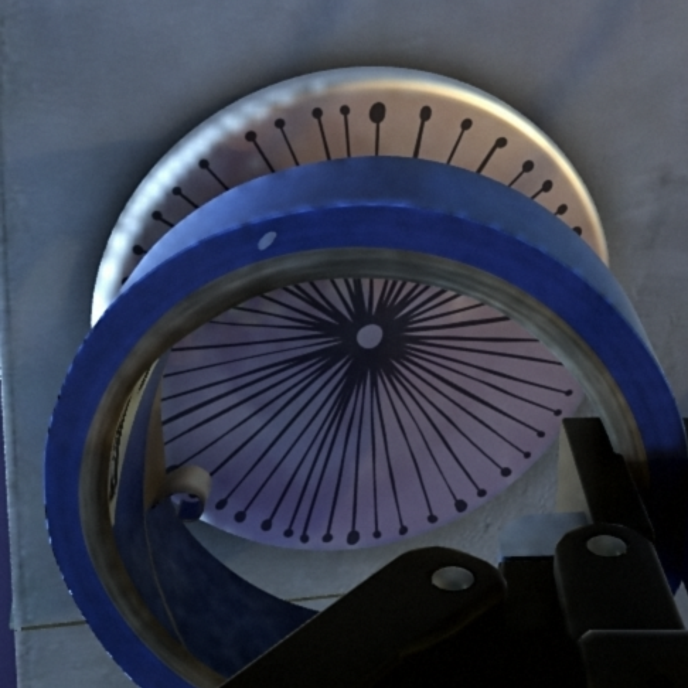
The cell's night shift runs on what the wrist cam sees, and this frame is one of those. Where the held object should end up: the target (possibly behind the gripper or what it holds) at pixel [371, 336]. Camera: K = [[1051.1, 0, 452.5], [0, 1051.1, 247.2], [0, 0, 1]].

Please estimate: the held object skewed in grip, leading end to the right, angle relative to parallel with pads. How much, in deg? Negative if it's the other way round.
-0.6
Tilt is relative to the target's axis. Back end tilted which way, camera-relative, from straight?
Toward the camera.
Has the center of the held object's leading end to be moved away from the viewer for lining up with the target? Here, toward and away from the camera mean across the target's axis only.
yes
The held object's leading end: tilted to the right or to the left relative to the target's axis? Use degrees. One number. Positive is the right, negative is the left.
13.4
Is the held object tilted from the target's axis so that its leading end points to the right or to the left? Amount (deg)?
right, 13.4 deg
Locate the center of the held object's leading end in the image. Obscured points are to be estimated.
(378, 433)
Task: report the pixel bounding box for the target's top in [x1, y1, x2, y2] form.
[97, 79, 612, 554]
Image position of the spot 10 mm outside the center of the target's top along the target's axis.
(382, 359)
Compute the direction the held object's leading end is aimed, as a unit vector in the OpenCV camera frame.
[-0.02, -0.34, 0.94]
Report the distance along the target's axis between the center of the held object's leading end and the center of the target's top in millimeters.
35 mm
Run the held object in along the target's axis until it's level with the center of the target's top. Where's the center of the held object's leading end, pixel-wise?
(339, 339)
